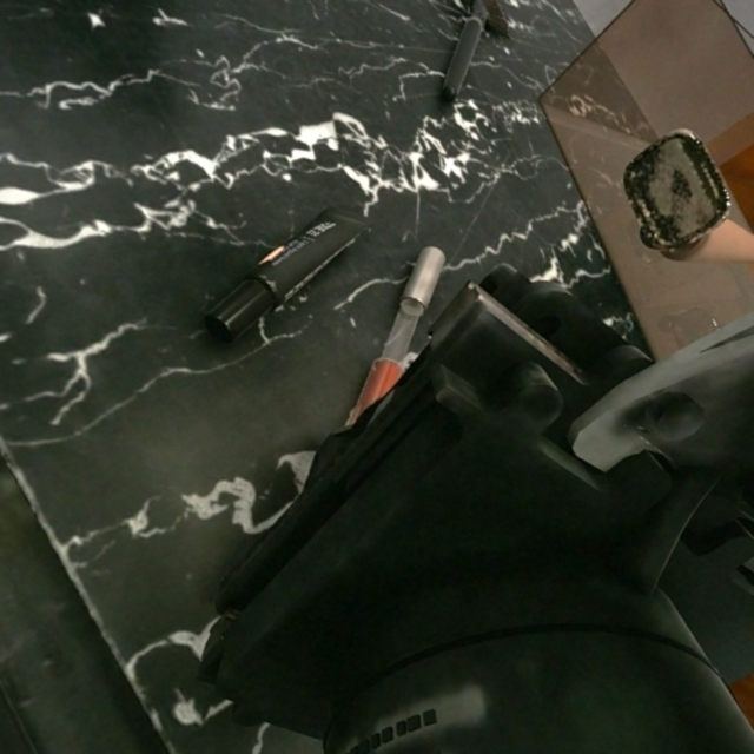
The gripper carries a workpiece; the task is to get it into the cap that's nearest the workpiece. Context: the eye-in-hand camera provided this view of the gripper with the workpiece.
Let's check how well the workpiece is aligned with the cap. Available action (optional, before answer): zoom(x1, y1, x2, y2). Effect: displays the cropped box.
zoom(350, 260, 470, 380)
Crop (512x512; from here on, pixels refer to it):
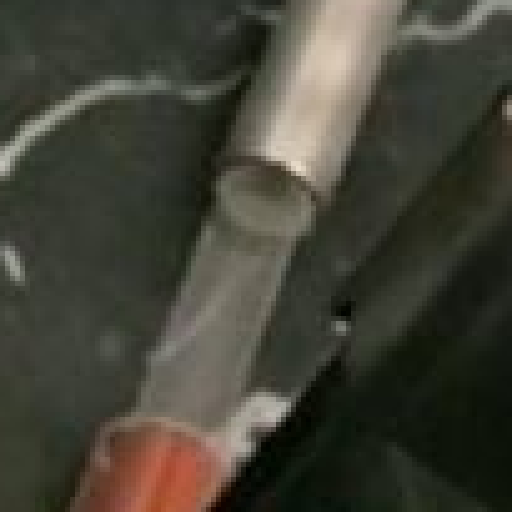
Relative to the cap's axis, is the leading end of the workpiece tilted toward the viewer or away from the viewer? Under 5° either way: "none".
none
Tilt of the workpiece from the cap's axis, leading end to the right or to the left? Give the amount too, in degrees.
Left, 1°
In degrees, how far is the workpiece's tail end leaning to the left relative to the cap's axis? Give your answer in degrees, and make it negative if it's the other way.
-1
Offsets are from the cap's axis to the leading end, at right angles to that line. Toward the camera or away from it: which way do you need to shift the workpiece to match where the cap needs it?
Toward
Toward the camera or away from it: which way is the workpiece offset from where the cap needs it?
Away
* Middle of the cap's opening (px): (265,199)
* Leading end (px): (252,225)
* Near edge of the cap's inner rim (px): (278,167)
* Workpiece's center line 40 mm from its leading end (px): (155,484)
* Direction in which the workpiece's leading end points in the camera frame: [0.30, -0.77, 0.57]
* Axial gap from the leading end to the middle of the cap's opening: 2.2 mm
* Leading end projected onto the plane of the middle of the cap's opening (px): (257,212)
